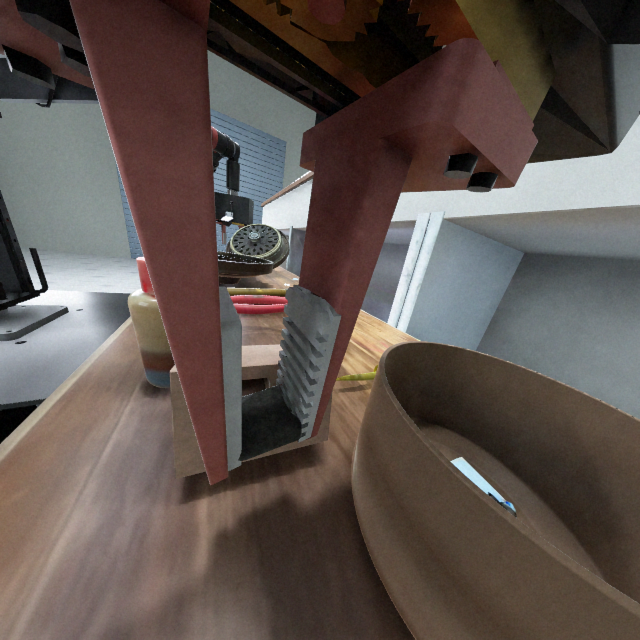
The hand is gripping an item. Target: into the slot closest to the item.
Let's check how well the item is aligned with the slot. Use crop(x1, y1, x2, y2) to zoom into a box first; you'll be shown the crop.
crop(170, 360, 300, 490)
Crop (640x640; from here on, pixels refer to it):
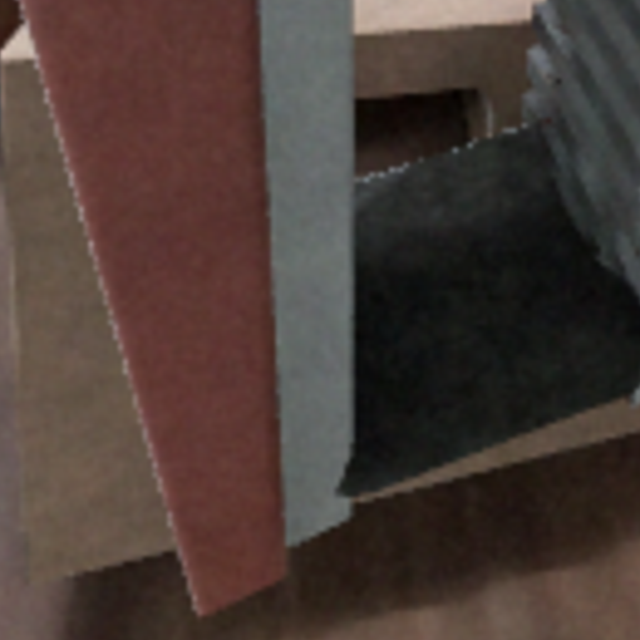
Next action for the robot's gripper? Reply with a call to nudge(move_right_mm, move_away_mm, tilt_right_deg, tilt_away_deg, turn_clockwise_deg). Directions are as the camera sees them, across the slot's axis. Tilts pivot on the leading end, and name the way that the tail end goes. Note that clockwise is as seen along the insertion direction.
nudge(-2.7, 2.2, -6, -6, 4)
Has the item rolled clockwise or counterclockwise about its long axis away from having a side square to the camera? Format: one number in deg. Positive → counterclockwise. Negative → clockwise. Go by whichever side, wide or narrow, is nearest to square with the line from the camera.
-11.3
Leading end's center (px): (425, 173)
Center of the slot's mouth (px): (382, 134)
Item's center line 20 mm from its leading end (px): (494, 403)
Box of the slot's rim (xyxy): [260, 84, 494, 186]
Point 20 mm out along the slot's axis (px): (391, 298)
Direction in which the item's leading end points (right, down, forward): [-0.46, -0.26, 0.85]
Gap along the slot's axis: 10.8 mm
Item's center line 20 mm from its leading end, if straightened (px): (453, 386)
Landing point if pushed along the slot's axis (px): (415, 101)
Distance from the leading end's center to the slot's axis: 3.5 mm
